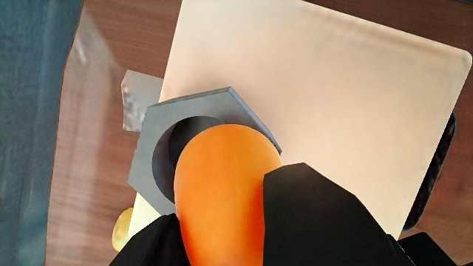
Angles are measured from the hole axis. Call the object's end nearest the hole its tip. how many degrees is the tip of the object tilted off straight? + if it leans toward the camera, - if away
+13°
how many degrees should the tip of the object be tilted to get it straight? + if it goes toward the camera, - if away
-13°
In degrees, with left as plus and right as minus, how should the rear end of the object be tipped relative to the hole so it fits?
+7°
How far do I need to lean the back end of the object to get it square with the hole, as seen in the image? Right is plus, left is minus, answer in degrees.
-7°
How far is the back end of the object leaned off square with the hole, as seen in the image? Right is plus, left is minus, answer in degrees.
7°
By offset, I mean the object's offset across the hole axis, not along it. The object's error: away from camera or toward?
Toward the camera.
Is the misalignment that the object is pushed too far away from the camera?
No
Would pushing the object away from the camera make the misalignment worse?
No
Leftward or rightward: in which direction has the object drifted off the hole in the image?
Rightward
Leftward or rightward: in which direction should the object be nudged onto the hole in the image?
Leftward
